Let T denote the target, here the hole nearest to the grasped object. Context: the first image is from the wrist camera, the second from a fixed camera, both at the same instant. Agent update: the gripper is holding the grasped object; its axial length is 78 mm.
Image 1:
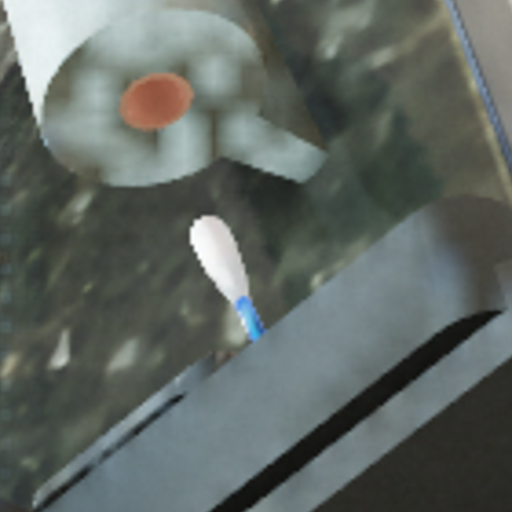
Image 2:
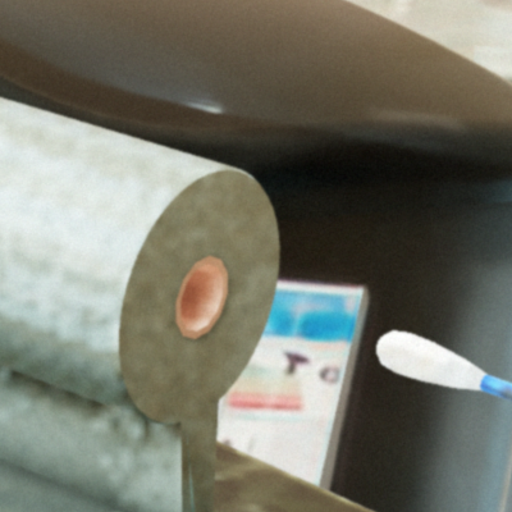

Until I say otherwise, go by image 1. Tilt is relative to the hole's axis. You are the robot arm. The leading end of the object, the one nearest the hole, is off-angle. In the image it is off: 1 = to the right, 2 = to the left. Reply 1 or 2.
2
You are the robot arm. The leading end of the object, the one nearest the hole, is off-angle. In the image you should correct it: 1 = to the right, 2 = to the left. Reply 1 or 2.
1
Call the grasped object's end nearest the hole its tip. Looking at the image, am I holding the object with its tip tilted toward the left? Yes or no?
Yes
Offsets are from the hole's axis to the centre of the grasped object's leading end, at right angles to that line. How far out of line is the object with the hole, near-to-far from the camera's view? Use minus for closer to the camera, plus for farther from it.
-1.7 mm
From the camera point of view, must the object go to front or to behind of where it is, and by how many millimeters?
To behind, 1.7 mm
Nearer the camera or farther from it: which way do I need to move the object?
Farther from it.
